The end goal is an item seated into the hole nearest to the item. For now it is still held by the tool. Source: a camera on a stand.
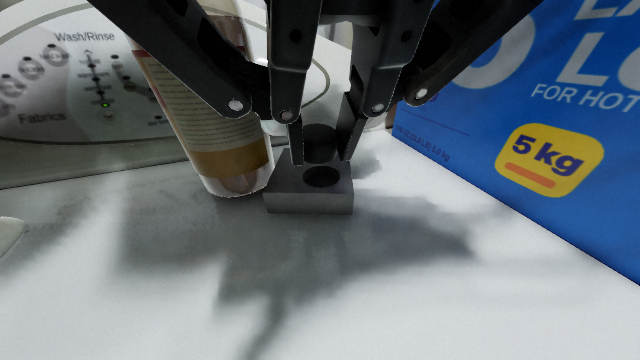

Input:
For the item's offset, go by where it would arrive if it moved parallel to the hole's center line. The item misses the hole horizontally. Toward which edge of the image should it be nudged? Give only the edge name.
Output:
right

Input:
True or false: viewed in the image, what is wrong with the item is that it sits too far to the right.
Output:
False

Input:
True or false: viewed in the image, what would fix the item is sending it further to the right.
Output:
True

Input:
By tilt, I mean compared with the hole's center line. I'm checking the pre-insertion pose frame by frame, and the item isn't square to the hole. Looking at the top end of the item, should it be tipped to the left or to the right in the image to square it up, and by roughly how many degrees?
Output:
To the left, about 3°

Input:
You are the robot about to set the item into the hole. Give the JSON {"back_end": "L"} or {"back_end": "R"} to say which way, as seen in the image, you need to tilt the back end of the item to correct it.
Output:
{"back_end": "L"}

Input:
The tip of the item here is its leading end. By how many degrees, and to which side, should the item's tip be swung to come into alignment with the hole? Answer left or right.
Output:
3 degrees, right

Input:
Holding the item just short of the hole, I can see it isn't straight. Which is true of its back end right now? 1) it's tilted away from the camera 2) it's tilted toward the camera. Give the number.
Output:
2

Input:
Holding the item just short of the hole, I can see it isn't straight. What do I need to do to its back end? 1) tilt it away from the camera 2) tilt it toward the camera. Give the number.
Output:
1
